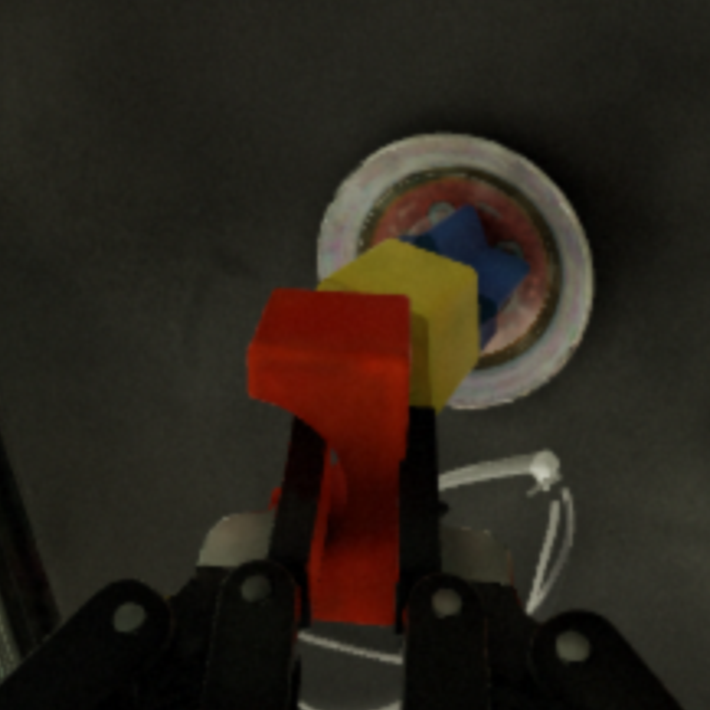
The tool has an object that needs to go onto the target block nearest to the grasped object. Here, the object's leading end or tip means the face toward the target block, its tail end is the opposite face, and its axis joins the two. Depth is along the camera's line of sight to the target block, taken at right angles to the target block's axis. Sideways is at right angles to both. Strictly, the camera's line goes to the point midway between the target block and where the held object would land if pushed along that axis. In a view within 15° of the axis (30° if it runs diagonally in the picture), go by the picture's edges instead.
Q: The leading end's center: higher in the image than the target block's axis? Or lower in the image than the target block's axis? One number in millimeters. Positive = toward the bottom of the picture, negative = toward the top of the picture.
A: +5.3

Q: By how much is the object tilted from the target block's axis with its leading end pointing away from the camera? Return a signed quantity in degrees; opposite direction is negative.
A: +10

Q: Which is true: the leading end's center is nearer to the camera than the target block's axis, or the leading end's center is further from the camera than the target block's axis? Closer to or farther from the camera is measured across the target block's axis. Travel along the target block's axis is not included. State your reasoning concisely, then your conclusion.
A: Leading end at [338, 415], target block at [355, 364]
Gap along the axis ≈ 8.9 mm
Pushed straight on, it lands at [353, 398]
Its miss has a component of 25.3 px further from the camera
Scale that way ≈ 3.64 px/mm
Offset = 25.3 / 3.64 = 7.0 mm
Answer: further

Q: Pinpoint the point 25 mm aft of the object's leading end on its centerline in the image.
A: [327, 482]

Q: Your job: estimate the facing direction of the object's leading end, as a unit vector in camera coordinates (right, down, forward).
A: [0.10, -0.34, 0.94]

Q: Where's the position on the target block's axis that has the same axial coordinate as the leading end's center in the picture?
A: [339, 379]
